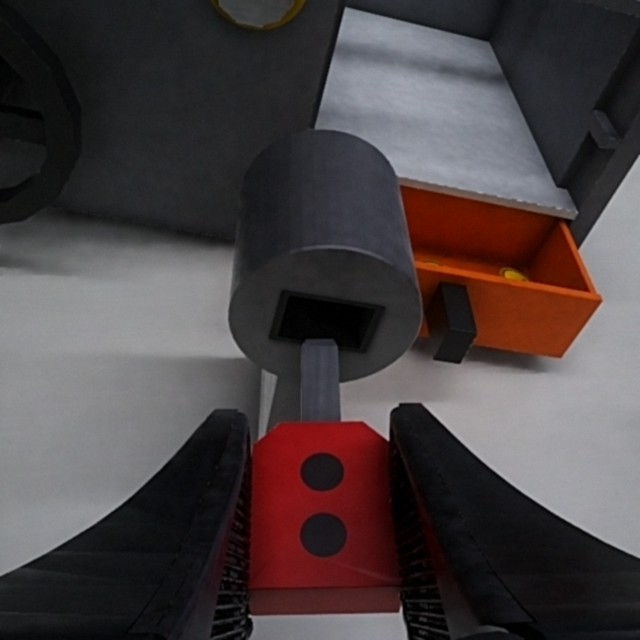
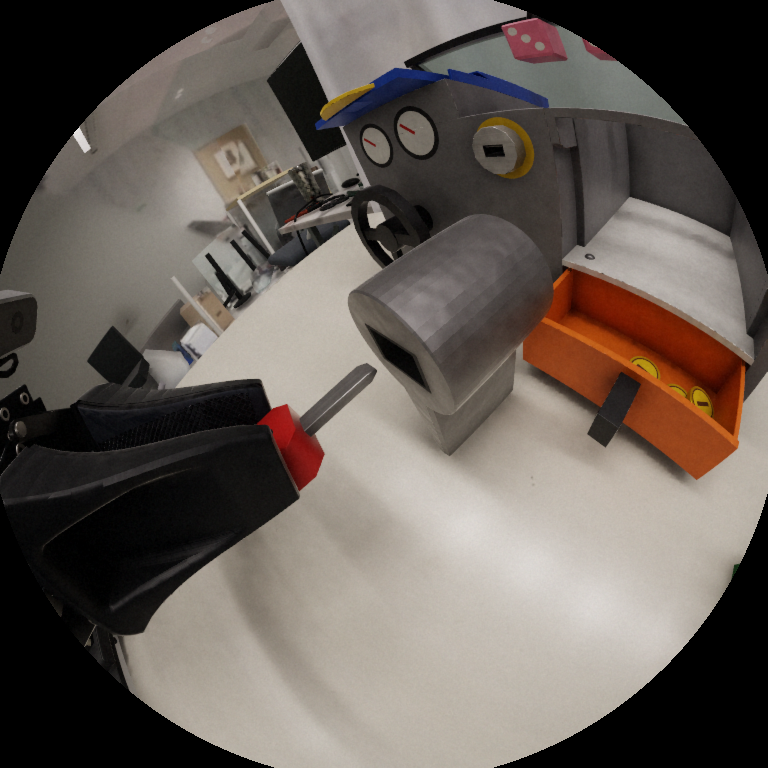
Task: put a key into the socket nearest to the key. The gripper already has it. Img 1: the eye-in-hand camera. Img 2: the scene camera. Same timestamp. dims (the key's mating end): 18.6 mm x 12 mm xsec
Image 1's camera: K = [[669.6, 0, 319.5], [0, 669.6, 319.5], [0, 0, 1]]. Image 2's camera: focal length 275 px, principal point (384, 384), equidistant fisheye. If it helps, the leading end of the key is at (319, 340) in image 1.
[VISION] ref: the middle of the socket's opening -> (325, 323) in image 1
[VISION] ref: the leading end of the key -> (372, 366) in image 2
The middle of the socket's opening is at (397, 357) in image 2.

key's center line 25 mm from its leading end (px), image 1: (321, 434)
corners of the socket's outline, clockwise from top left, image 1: (289, 295), (376, 309), (359, 348), (277, 336)
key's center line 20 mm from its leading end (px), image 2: (320, 413)
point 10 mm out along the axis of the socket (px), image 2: (371, 379)
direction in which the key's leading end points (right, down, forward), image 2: [0.73, -0.67, 0.13]
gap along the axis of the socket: 7.3 mm
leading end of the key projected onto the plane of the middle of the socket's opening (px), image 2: (391, 350)
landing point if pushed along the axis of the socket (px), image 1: (318, 317)
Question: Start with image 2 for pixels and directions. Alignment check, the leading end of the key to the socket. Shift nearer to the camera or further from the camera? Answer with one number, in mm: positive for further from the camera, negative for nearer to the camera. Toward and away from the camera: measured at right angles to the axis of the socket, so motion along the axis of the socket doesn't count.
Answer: -0.5
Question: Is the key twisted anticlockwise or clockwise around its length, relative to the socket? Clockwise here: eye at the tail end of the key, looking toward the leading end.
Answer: anticlockwise
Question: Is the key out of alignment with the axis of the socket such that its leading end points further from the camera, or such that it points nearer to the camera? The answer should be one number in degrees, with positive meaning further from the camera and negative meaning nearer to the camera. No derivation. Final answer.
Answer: -1
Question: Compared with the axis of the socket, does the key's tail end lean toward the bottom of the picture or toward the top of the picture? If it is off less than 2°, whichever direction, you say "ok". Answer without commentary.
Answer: ok
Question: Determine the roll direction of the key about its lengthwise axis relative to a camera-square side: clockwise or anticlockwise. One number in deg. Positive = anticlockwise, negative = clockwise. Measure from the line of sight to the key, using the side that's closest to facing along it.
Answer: -28
